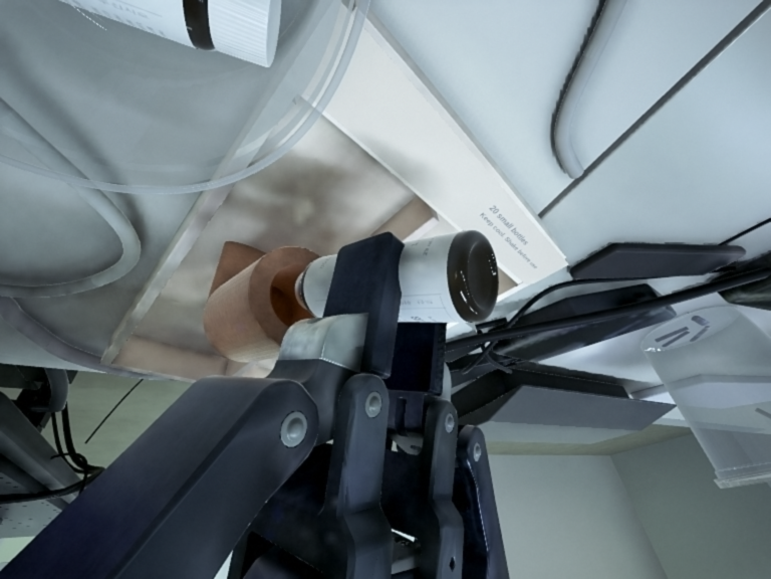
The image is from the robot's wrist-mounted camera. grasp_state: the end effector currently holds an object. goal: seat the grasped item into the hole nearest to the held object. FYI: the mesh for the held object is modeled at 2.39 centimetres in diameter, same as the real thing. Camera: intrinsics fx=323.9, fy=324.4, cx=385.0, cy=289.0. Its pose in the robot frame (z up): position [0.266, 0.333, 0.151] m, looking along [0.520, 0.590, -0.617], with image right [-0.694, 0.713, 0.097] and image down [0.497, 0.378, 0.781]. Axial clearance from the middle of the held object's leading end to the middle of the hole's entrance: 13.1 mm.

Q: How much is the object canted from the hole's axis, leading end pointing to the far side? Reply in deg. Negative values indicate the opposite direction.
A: -1

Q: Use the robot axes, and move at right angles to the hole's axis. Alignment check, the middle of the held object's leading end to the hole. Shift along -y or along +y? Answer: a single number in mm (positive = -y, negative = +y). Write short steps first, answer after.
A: Move toward the bottom of the picture ≈ 1.1 mm, along [0.23, 0.67, 0.70]
Move to the far side ≈ 3.2 mm, along [-0.21, 0.74, -0.64]
y: 1.1 × 0.67 + 3.2 × 0.74 = 3.1 mm
=> -3.1

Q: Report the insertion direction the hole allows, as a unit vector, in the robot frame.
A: [0.95, 0.00, -0.31]

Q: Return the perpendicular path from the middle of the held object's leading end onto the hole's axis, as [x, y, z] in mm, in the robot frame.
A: [-0.4, 3.1, -1.3]

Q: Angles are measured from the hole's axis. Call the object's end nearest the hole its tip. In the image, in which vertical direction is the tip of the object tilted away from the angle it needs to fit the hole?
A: Up

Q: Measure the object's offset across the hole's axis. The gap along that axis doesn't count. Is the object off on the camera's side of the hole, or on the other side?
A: the camera's side

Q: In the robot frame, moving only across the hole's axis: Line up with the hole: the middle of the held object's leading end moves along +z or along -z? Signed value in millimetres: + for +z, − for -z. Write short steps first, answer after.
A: Move toward the bottom of the picture ≈ 1.1 mm, along [0.23, 0.67, 0.70]
Move to the far side ≈ 3.2 mm, along [-0.21, 0.74, -0.64]
z: 1.1 × 0.7 + 3.2 × -0.64 = -1.3 mm
=> -1.3
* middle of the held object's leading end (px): (312, 290)
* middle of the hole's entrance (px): (302, 297)
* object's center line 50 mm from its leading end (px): (418, 281)
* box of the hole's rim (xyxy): [269, 264, 331, 331]
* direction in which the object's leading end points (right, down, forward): [-0.77, 0.05, 0.64]
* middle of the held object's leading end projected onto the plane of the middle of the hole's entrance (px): (295, 297)
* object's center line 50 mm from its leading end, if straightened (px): (405, 250)
